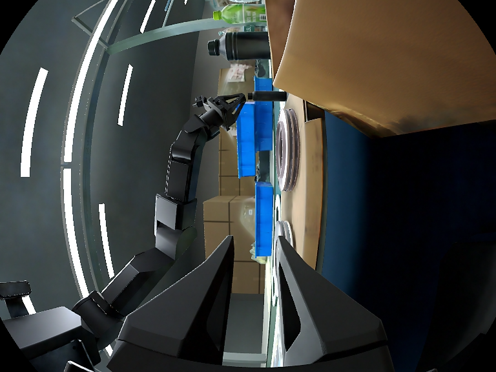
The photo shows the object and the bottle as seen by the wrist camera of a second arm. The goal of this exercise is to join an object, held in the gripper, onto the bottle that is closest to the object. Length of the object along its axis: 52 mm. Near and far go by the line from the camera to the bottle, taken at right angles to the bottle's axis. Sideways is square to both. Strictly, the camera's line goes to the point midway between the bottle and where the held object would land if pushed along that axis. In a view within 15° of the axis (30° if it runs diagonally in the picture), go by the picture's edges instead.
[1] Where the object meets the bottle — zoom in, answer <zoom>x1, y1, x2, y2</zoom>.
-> <zoom>180, 50, 280, 150</zoom>
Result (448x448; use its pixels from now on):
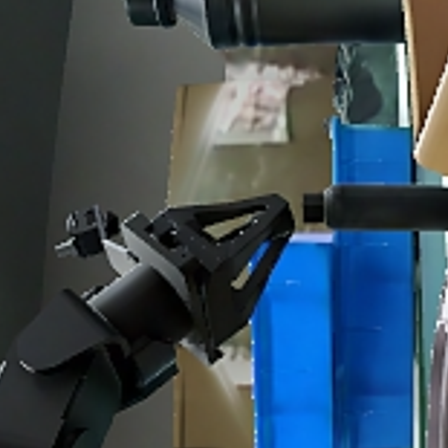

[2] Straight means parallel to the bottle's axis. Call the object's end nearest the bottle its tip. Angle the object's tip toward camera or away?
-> toward

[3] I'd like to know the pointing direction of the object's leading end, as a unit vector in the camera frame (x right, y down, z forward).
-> [0.89, -0.44, 0.08]

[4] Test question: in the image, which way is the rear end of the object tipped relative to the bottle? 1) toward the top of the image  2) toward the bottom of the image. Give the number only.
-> 2

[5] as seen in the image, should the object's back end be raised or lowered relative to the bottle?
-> it should be raised.

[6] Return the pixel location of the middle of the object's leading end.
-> (287, 213)

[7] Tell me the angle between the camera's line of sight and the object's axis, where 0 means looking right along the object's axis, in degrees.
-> 76°

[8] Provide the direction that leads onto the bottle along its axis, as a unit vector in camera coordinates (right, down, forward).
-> [1.00, 0.00, -0.04]

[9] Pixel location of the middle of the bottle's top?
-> (303, 208)

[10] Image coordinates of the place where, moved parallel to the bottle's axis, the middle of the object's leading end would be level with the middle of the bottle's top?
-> (304, 213)

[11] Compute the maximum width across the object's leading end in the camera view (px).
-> 38 px

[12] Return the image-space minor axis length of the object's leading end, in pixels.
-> 10 px
